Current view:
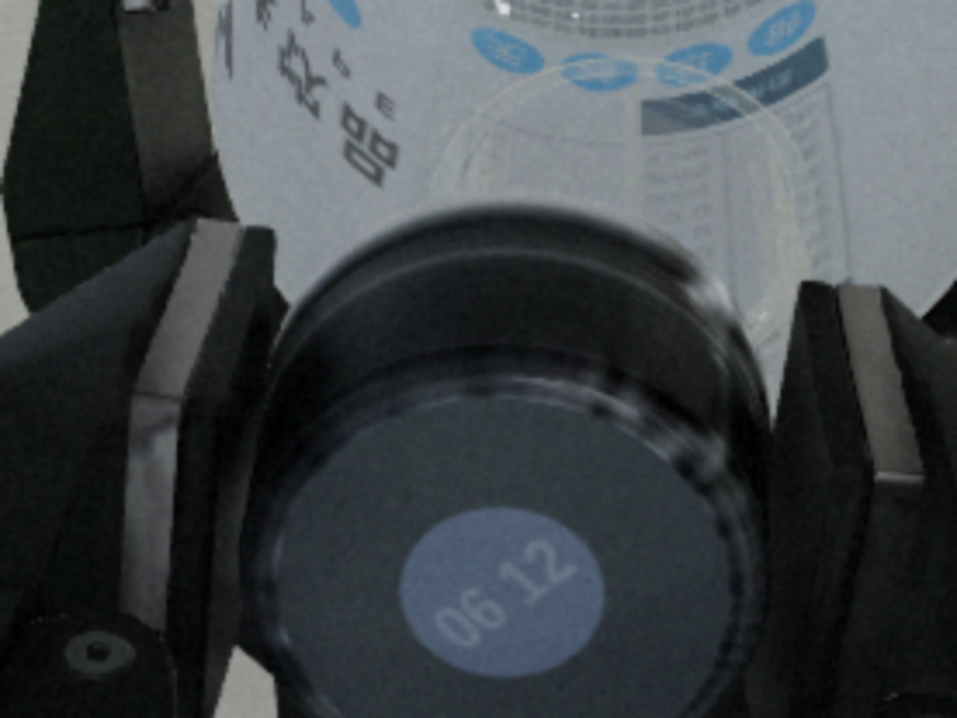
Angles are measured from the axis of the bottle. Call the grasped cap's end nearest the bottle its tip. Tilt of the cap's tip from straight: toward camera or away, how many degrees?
Away, 6°
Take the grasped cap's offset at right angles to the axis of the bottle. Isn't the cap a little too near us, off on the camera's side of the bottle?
Yes
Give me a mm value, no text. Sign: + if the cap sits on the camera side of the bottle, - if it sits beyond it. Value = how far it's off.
0.6
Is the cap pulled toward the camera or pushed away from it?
pulled
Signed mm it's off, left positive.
6.5 mm
